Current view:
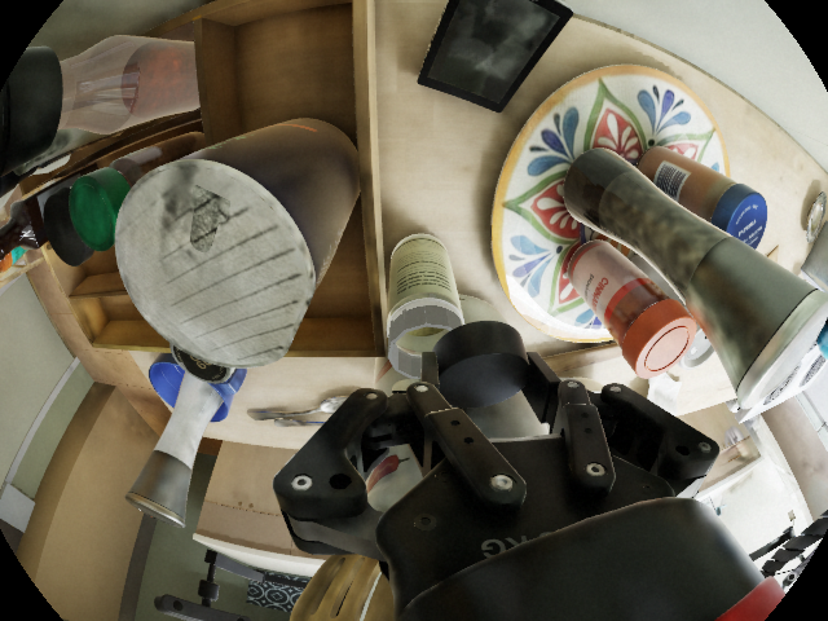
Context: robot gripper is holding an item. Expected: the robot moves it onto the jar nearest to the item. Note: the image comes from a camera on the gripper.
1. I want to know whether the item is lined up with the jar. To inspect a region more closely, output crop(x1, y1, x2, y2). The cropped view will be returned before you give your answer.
crop(340, 210, 610, 480)
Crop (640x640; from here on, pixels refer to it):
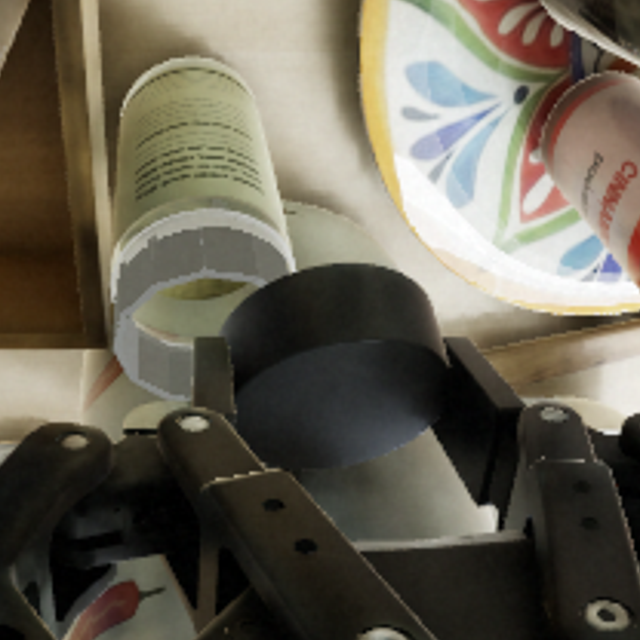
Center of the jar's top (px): x=210, y=344
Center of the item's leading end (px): x=326, y=339
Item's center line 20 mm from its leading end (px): x=340, y=413
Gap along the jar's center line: 5 mm
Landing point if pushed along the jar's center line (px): x=322, y=325
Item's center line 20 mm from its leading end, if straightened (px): x=342, y=408
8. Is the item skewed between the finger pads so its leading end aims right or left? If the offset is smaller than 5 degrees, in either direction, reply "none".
none
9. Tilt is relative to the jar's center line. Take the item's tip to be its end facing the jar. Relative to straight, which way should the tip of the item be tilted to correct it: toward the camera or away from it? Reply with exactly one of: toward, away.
away
